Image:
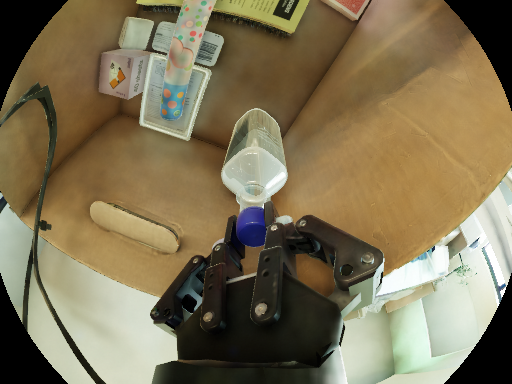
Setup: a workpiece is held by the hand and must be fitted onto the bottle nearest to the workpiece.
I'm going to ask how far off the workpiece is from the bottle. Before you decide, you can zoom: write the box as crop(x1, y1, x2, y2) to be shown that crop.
crop(200, 180, 300, 280)
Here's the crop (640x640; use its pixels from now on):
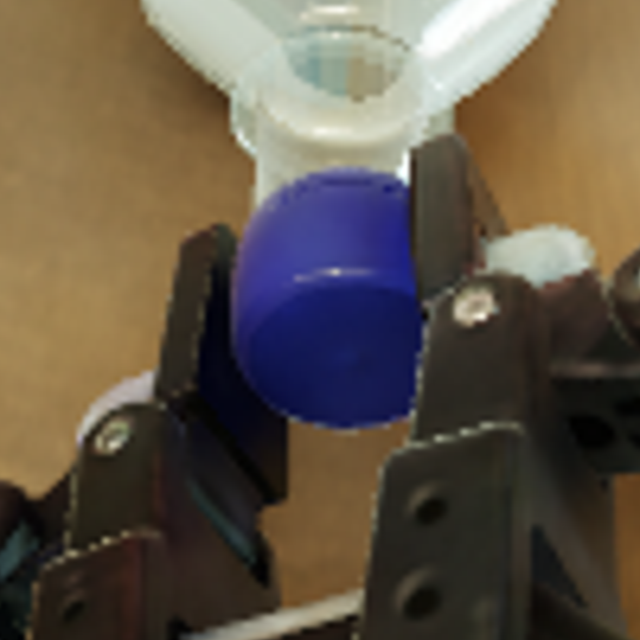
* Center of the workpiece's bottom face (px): (345, 247)
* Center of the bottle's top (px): (335, 211)
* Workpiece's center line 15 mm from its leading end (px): (349, 322)
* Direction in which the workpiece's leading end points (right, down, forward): [-0.04, -0.53, 0.85]
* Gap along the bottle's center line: 6 mm
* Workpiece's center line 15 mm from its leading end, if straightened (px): (342, 339)
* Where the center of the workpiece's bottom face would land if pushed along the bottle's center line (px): (347, 212)
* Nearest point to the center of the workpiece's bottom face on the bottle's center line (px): (333, 246)
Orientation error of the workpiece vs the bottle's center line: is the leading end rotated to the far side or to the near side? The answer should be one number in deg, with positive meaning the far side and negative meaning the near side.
13
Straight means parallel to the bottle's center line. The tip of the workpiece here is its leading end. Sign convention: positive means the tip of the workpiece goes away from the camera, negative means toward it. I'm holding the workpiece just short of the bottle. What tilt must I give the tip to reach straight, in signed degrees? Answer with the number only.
-13
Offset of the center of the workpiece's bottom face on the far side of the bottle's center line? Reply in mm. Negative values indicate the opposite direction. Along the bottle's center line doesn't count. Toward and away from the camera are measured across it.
0
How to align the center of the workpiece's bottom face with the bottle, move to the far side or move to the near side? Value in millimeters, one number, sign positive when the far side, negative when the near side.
0
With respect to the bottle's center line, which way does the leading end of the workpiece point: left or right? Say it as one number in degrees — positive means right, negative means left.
-3
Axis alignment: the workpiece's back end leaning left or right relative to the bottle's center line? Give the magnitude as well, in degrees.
Right, 3°
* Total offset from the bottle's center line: 2 mm
